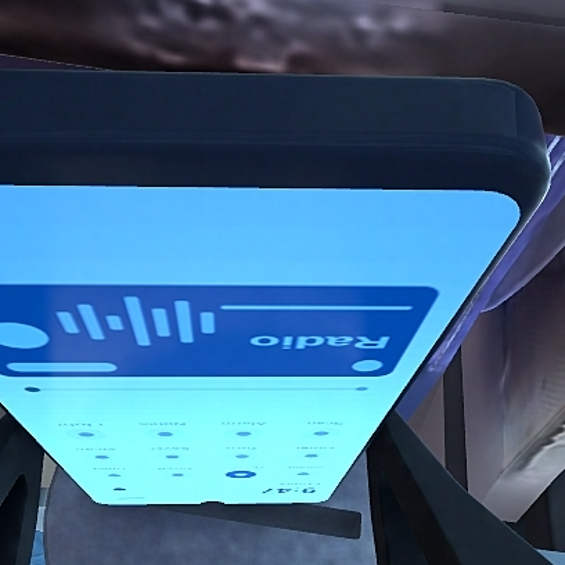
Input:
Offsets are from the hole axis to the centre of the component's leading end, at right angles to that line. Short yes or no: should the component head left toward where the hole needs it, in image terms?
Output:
No
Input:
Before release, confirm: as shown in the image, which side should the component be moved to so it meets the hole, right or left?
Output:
Right
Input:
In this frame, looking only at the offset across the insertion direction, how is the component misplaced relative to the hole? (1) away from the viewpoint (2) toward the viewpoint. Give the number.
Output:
2
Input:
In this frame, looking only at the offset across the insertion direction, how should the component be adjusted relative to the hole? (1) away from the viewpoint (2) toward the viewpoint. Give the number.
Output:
1
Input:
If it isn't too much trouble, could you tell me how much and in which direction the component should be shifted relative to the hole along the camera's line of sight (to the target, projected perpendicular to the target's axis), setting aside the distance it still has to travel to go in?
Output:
2.8 mm away from the camera
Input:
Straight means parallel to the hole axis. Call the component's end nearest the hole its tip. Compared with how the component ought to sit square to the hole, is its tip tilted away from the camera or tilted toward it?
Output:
Away from the camera
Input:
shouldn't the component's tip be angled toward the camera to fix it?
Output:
yes
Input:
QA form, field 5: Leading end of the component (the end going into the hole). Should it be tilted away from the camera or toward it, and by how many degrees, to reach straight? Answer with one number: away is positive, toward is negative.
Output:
-12°
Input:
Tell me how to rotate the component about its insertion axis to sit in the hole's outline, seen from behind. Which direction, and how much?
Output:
Clockwise, 9 degrees
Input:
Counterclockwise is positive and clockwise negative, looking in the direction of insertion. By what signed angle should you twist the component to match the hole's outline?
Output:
-9°
